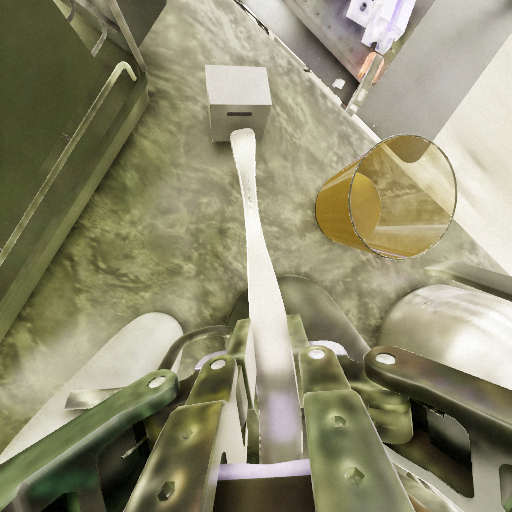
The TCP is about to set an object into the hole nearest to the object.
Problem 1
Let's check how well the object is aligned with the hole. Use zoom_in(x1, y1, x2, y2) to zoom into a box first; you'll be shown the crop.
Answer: zoom_in(170, 80, 290, 200)
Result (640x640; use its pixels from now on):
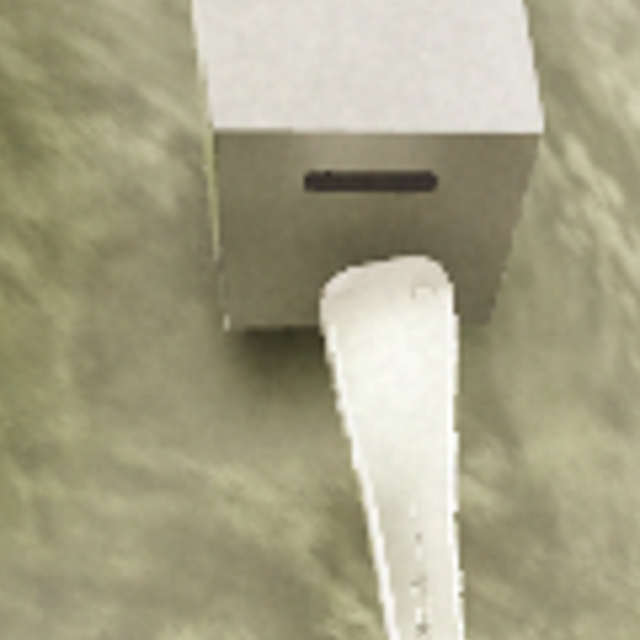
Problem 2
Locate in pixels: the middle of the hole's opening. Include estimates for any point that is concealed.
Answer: x=371, y=182
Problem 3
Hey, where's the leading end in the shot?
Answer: x=381, y=266
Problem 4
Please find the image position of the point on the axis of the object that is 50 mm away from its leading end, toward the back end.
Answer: x=408, y=471
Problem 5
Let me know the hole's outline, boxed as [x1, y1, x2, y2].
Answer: [303, 171, 438, 192]
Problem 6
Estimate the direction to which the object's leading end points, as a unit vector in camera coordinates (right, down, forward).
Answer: [-0.11, -0.87, 0.48]
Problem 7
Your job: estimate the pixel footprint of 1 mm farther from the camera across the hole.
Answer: 4.8
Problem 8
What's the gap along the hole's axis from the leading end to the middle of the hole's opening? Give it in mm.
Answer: 14 mm
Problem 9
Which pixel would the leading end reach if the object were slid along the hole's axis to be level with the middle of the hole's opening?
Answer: x=371, y=194
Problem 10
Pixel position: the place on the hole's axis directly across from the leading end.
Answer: x=381, y=255
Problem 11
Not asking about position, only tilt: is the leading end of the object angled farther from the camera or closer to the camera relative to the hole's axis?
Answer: Farther
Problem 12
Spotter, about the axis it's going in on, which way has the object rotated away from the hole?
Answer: Counterclockwise
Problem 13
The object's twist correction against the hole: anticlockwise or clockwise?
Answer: The twist correction is clockwise.
